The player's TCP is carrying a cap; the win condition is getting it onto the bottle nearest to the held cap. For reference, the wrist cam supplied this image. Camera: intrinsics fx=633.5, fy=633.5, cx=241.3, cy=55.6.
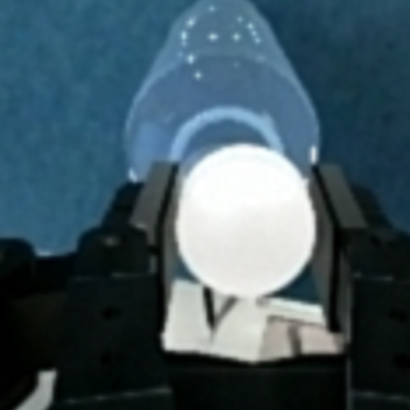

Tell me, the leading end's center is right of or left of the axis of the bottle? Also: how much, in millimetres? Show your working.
Leading end at (244, 209), bottle at (227, 164)
Gap along the axis ≈ 19.5 mm
Pushed straight on, it lands at (241, 179)
Its miss has a component of 13.6 px right
Scale that way ≈ 3.67 px/mm
Offset = 13.6 / 3.67 = 3.7 mm
So: 3.7 mm right
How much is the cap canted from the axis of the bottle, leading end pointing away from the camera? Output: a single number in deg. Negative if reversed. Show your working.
Leading end at (244, 209)
10 mm back along its center line: (245, 223)
If it were straight, that would be at (246, 228)
The difference has a component of 4.2 px closer to the camera
At about 4.09 px/mm, that's 4.2 / 4.09 = 1.0 mm
Its rear end leans asin(1.0 / 10) = 6° that way, so its leading end points farther from the camera
So: 6
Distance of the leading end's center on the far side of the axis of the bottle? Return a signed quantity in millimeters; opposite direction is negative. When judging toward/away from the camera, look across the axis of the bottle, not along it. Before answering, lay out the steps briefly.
Leading end at (244, 209), bottle at (227, 164)
Gap along the axis ≈ 19.5 mm
Pushed straight on, it lands at (241, 179)
Its miss has a component of 15.4 px farther from the camera
Scale that way ≈ 3.48 px/mm
Offset = 15.4 / 3.48 = 4.4 mm
So: 4.4
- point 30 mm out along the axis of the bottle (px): (228, 211)
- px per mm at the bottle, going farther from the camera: 3.5
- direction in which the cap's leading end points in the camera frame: [-0.02, -0.09, 1.00]
